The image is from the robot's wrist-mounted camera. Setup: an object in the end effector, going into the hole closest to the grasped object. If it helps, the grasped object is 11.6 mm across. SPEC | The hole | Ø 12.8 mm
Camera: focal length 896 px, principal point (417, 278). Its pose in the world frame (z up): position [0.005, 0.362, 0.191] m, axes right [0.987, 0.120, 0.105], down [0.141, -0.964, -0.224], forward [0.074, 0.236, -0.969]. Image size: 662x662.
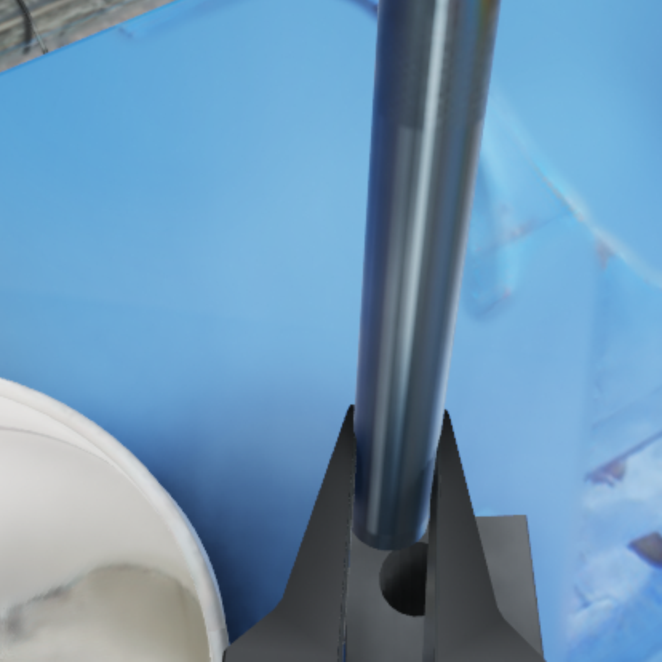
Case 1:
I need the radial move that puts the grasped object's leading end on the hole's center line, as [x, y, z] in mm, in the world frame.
[3.9, 2.0, -0.3]
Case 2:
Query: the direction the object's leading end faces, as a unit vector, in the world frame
[0.08, -0.62, -0.78]
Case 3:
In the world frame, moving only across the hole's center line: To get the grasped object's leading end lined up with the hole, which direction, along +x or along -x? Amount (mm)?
4 mm +x
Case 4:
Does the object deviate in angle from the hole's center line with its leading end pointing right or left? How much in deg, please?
5.2° left
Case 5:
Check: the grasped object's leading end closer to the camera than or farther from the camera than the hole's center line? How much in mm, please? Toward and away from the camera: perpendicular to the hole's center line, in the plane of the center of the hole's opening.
1 mm closer
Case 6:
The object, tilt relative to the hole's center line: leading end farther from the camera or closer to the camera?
Closer
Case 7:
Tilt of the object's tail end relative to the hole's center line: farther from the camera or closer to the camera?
Farther
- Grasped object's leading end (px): (388, 516)
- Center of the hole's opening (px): (417, 578)
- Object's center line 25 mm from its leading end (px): (400, 394)
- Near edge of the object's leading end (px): (389, 551)
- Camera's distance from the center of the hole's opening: 16.0 cm
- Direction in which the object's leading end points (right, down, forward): [-0.08, 0.78, 0.62]
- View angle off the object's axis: 37.0°
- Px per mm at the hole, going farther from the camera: 5.8
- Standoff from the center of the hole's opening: 28 mm
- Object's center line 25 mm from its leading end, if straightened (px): (383, 428)
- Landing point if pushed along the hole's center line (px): (392, 587)
